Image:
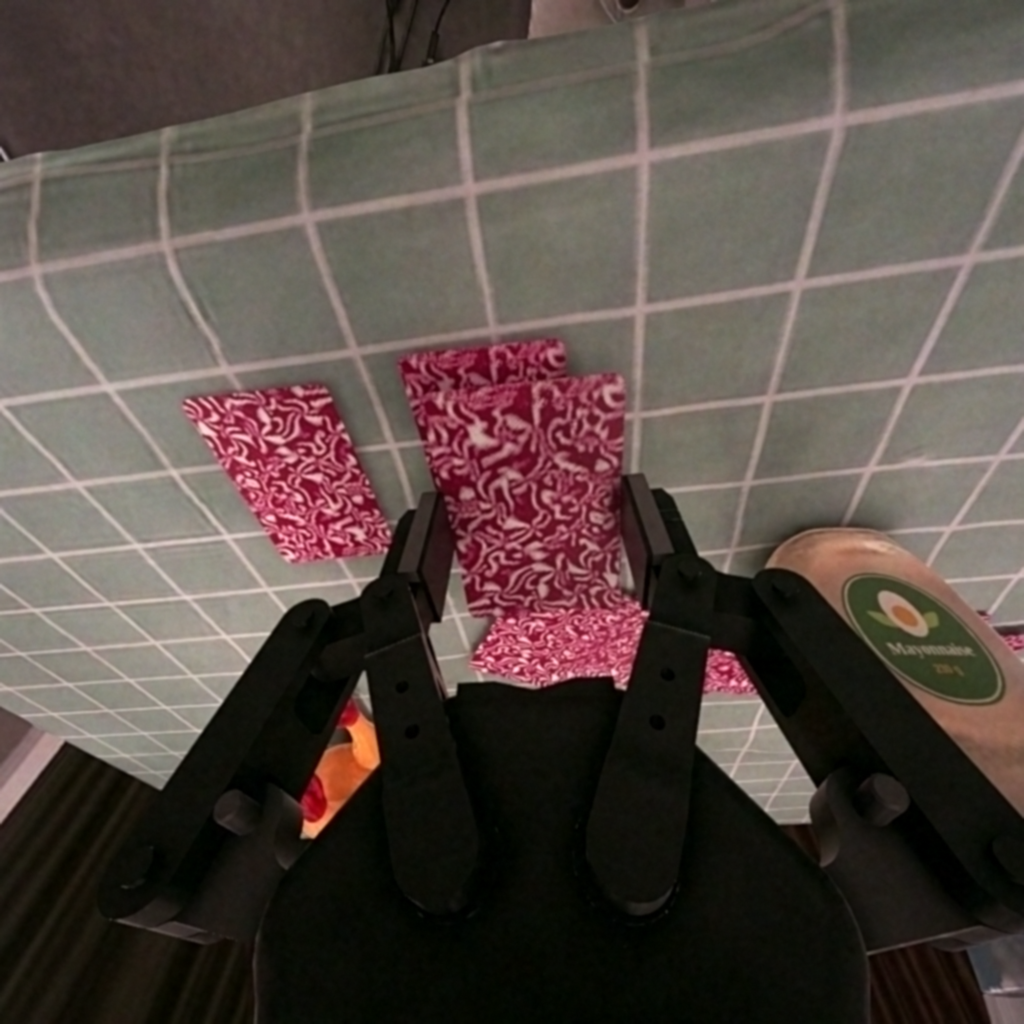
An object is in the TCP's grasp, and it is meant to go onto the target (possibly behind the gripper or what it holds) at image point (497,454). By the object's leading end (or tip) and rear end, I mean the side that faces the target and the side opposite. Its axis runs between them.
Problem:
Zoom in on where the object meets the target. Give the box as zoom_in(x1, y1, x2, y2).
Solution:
zoom_in(260, 240, 680, 660)
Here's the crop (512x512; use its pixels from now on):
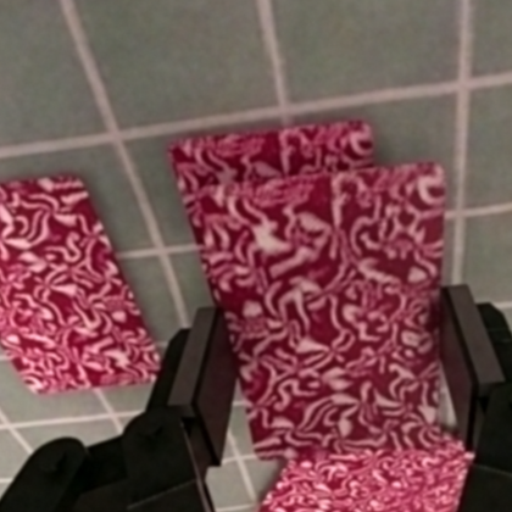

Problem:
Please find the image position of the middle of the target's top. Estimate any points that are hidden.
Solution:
(288,261)

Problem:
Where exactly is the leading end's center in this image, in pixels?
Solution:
(333,330)

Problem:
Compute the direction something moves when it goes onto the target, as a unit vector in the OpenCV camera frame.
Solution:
[0.02, -0.65, 0.76]

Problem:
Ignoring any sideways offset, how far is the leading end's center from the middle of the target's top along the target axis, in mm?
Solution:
36.4 mm

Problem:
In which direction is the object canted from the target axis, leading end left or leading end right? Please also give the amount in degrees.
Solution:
0°

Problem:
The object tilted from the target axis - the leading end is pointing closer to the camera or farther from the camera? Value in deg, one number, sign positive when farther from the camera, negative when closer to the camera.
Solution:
8

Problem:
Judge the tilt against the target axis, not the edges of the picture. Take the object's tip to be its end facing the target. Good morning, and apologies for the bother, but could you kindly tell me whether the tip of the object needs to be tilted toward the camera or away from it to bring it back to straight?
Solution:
Toward

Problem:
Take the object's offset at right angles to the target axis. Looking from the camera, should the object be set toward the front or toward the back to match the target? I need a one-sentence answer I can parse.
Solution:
It should be set toward the back.

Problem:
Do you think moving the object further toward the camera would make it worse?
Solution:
Yes
